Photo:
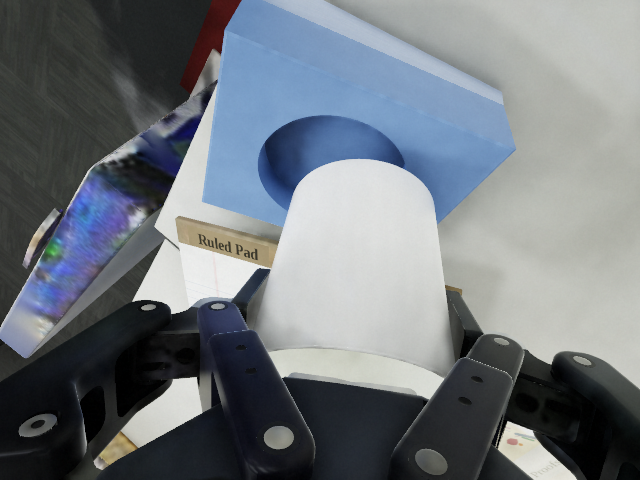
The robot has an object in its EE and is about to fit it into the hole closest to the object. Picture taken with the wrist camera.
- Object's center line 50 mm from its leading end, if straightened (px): [354, 308]
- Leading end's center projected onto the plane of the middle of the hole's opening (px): [362, 195]
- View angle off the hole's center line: 45°
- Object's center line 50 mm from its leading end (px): [352, 308]
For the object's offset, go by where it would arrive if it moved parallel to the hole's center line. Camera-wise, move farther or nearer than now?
Nearer
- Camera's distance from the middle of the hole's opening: 17.5 cm
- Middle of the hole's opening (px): [330, 179]
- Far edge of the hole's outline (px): [328, 225]
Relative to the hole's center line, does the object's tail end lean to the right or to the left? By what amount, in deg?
Left, 1°
